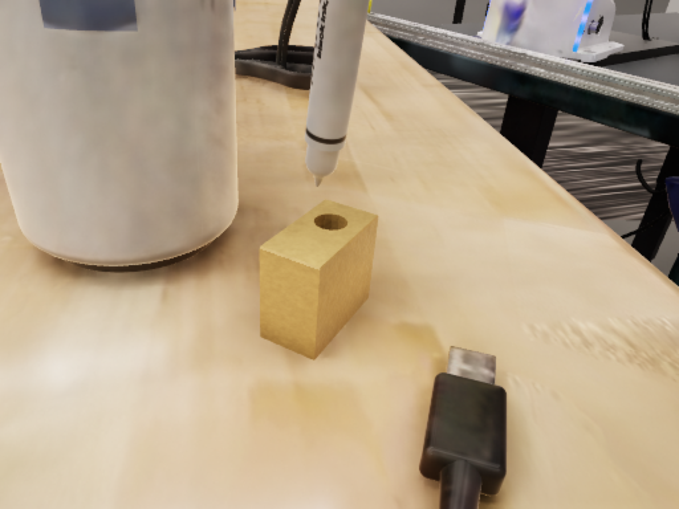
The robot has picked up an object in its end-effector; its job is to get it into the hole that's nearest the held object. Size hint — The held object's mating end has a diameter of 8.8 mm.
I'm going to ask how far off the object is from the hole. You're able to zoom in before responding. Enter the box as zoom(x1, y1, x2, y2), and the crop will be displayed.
zoom(170, 60, 420, 310)
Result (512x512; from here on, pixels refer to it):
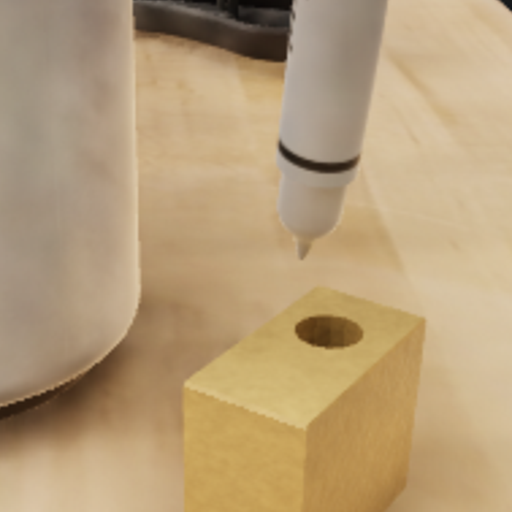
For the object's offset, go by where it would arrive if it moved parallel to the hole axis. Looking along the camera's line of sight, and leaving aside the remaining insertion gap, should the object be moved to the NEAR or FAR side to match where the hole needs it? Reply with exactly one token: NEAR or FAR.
NEAR
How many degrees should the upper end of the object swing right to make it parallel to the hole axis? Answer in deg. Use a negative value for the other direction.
-5
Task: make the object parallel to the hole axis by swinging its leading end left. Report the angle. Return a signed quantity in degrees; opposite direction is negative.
-5
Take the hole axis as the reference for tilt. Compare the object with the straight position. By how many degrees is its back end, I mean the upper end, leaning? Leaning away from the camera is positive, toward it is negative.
-13°
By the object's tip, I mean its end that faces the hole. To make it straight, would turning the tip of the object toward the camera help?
Yes
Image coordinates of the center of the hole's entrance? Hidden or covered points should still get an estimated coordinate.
(329, 331)
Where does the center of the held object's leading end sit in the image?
(301, 258)
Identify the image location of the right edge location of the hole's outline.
(364, 333)
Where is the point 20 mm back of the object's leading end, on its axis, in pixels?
(322, 128)
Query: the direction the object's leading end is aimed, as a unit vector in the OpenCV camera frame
[-0.16, 0.70, 0.69]
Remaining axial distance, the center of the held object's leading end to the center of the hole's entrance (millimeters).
8.0 mm
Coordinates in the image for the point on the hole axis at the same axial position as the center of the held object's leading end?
(333, 277)
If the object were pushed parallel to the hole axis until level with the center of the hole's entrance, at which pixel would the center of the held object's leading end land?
(298, 310)
